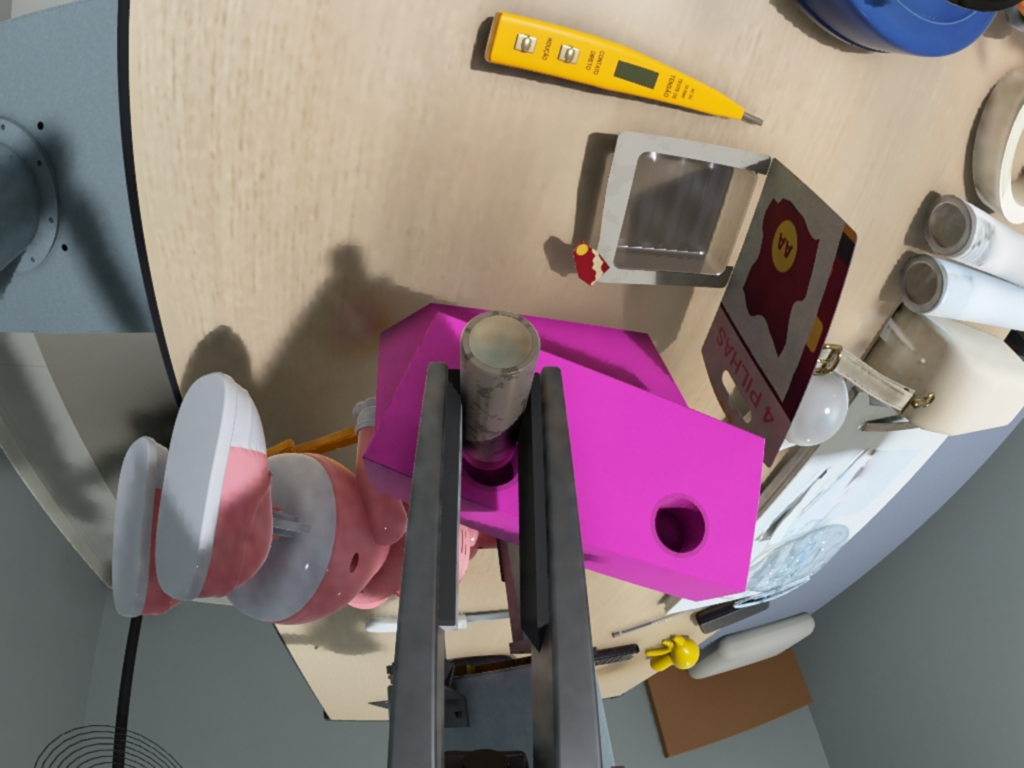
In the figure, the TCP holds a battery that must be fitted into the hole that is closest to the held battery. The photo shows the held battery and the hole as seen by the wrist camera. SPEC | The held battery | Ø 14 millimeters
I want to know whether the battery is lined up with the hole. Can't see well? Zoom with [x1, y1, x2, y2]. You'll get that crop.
[390, 270, 620, 500]
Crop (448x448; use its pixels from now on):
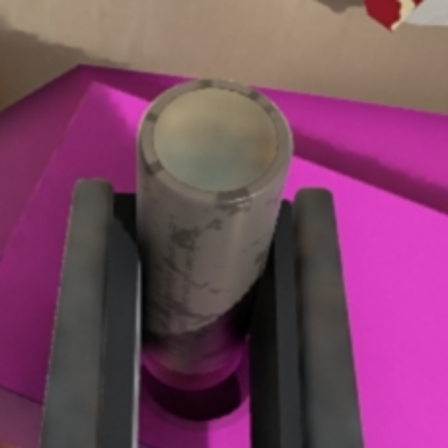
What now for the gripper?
Tilt the battery's tail end 4° right, pivoting on its leading end. Shift the battery 2 mm right and 2 mm to the far side. Then guide it straight in.
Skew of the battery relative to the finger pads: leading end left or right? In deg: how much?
0°
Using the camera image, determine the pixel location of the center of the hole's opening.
(198, 364)
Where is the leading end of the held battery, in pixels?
(190, 345)
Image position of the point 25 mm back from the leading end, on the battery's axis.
(200, 263)
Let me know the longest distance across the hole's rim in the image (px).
118 px
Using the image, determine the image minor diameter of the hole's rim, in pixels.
109 px
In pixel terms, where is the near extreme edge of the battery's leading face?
(174, 390)
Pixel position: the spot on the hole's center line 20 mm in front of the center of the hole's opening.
(217, 312)
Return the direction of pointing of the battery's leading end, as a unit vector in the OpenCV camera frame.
[-0.09, 0.48, 0.87]
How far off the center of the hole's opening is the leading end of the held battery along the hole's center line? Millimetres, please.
12 mm
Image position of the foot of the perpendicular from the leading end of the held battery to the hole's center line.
(208, 336)
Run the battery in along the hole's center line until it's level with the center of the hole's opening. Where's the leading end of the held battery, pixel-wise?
(181, 373)
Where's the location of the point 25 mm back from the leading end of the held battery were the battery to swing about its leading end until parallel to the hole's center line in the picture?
(216, 265)
